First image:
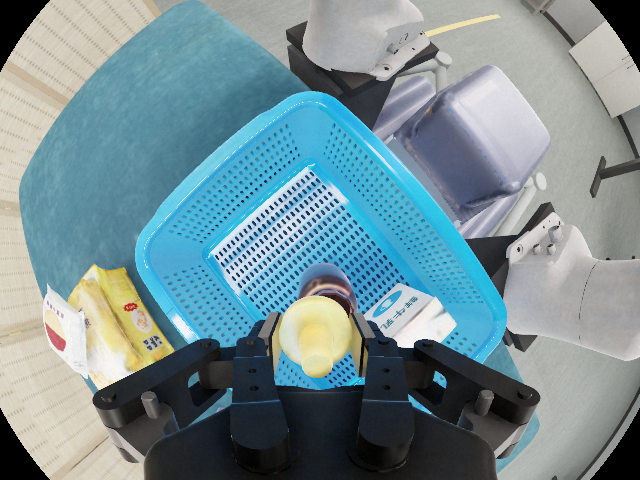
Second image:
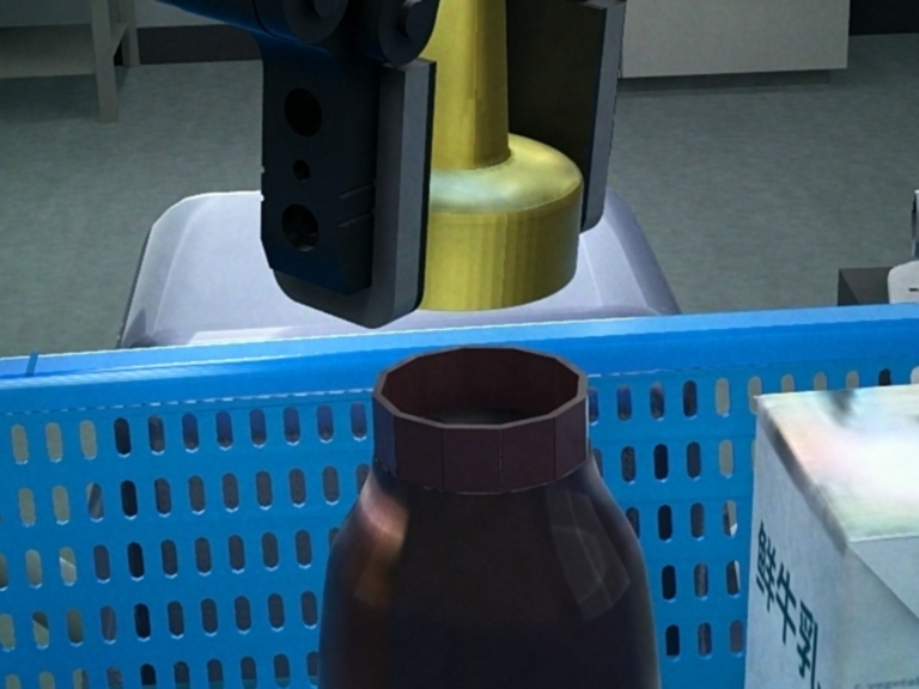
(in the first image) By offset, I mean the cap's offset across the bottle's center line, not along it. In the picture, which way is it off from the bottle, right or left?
left
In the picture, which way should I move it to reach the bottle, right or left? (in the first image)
right
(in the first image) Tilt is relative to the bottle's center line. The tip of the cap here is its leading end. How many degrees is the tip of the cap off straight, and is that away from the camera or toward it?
5°, toward the camera
